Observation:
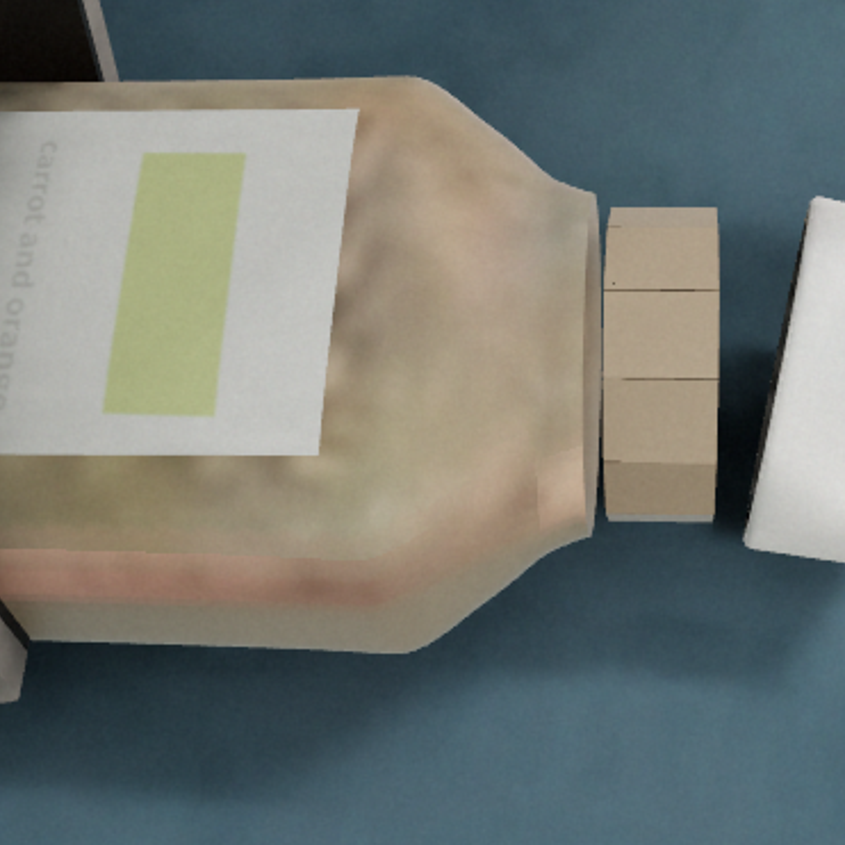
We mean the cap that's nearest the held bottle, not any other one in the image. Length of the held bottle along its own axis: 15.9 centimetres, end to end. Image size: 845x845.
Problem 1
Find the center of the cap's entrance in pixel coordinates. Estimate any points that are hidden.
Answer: (776, 372)

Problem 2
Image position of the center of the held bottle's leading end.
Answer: (714, 366)

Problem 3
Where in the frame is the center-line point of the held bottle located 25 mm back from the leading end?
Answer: (495, 364)

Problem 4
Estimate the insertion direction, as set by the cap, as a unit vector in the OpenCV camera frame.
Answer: [0.98, 0.19, -0.09]

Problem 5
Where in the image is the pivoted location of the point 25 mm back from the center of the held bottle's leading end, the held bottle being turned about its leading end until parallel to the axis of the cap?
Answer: (500, 325)

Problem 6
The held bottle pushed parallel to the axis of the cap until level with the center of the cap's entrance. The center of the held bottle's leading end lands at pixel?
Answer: (776, 378)

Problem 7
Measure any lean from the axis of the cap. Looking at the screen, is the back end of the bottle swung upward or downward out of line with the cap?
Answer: downward

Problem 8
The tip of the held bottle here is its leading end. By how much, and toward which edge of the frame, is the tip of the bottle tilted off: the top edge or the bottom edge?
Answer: 10° toward the top edge

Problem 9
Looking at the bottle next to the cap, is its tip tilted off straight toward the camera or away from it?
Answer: Its tip is tilted off away from the camera.

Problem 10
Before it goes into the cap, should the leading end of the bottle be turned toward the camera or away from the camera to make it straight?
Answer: toward
